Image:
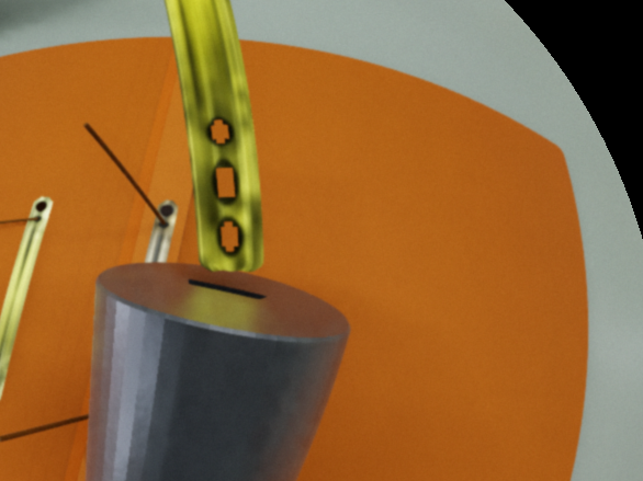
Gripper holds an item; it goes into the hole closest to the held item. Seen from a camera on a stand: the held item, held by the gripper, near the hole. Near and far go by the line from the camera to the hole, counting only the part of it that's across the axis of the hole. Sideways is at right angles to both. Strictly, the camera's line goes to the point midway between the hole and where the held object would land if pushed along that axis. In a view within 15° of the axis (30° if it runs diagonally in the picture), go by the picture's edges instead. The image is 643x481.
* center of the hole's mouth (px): (225, 289)
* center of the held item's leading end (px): (230, 271)
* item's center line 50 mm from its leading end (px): (204, 37)
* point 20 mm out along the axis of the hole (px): (239, 189)
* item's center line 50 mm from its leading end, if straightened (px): (251, 35)
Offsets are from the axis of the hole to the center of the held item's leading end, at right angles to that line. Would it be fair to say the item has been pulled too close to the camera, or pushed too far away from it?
pushed
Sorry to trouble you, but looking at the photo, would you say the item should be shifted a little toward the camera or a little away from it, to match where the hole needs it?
toward
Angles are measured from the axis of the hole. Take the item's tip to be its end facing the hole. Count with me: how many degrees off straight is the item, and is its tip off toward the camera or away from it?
1.8 degrees, toward the camera.
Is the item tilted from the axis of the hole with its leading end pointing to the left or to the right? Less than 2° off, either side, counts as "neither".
right
